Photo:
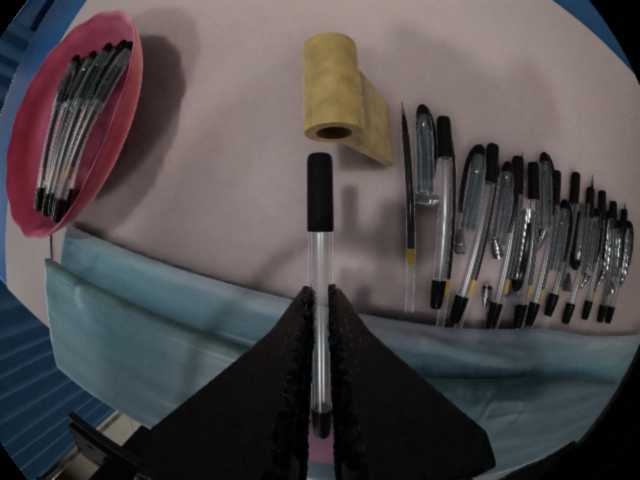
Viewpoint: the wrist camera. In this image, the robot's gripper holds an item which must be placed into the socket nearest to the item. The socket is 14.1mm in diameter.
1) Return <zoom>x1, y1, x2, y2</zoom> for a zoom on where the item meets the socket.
<zoom>220, 120, 390, 290</zoom>
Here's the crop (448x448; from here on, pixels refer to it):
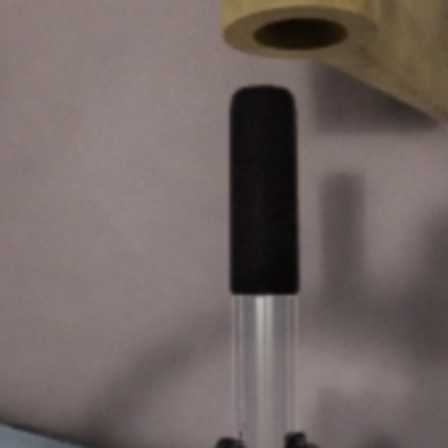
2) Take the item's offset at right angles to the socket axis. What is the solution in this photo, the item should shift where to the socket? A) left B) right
B
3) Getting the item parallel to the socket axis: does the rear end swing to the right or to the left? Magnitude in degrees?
Right, 1°
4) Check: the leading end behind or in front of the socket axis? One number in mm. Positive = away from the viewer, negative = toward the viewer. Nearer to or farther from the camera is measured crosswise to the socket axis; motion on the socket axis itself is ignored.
-3
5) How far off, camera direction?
3 mm too close to the camera.
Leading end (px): (262, 92)
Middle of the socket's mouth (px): (300, 35)
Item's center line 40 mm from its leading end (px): (265, 376)
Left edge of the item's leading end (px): (230, 93)
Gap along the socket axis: 10 mm
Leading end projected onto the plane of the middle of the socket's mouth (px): (260, 30)
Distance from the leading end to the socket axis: 6 mm
